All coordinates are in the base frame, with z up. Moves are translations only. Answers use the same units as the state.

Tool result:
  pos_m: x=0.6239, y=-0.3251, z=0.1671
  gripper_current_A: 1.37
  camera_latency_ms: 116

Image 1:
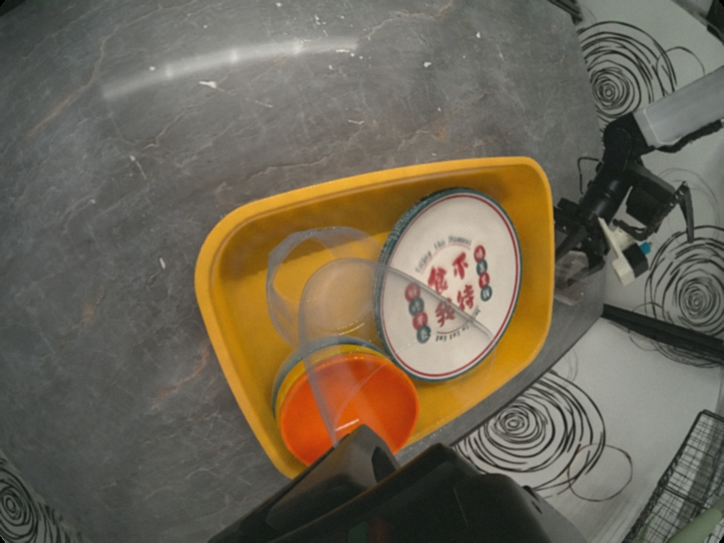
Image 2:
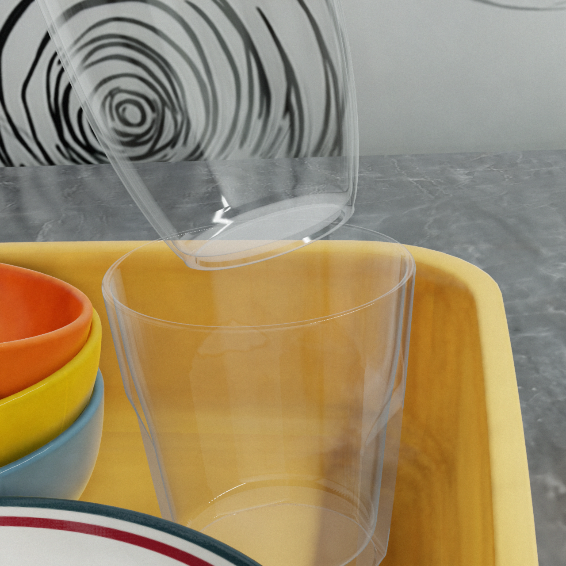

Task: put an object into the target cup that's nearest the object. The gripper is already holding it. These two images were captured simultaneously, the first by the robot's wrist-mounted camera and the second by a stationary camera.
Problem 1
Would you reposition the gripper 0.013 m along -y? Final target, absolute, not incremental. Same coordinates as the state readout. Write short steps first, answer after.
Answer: Now at x=0.6239, y=-0.3251, z=0.1671
Move by x=0.0000, y=-0.0130, z=0.0000
x: 0.6239 + 0.0000 = 0.6239
y: -0.3251 - 0.0130 = -0.3381
z: 0.1671 + 0.0000 = 0.1671
Answer: x=0.6239, y=-0.3381, z=0.1671
